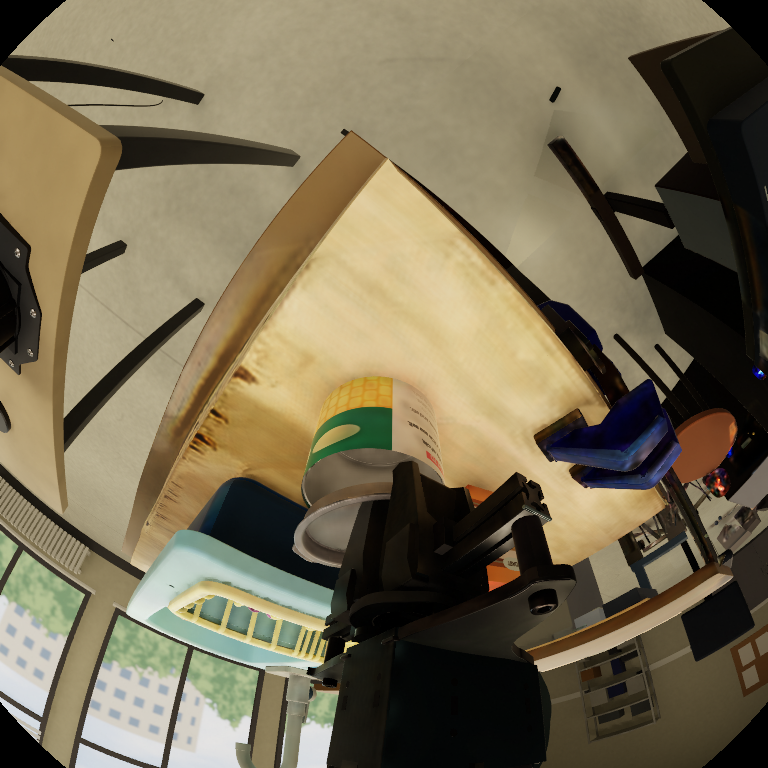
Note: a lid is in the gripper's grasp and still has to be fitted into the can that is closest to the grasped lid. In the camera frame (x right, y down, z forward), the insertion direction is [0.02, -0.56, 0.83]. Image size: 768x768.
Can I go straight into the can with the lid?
Not yet. Tilt the lid's tail end 11 degrees left and 3 degrees closer to the camera, pivoting on its leading end. Then guide it straight in.
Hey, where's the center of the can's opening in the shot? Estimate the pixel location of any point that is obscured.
(373,496)
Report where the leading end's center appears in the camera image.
(370,520)
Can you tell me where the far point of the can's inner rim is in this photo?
(371,531)
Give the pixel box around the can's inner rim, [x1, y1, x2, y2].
[304, 447, 442, 531]
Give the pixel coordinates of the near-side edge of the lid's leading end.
(374,481)
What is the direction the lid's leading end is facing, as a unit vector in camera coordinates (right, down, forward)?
[-0.17, -0.60, 0.78]
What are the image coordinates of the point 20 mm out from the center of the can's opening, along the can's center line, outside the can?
(371,533)
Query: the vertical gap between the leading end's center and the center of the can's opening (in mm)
12.9 mm
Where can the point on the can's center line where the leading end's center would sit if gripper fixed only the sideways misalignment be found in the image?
(372,519)
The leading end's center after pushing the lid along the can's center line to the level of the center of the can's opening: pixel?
(372,497)
